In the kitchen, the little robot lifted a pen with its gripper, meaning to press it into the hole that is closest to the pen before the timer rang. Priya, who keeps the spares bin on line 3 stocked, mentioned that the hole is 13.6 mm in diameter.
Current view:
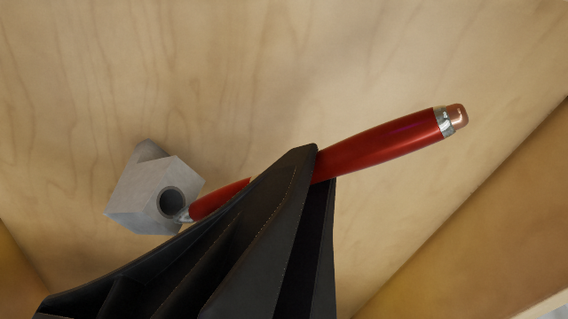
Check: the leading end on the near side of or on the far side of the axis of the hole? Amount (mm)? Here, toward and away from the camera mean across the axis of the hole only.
far side, 1 mm
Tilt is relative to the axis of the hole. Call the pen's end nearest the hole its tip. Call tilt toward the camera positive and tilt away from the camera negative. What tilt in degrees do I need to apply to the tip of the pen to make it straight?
-7°
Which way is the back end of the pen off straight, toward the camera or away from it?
Away from the camera, by 7°.
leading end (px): (175, 219)
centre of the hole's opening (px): (171, 202)
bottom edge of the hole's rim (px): (171, 216)
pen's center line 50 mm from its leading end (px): (253, 191)
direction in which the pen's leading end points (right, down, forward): [-0.81, 0.32, 0.49]
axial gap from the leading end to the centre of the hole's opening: 2 mm
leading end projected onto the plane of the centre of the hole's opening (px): (172, 219)
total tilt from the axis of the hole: 15°
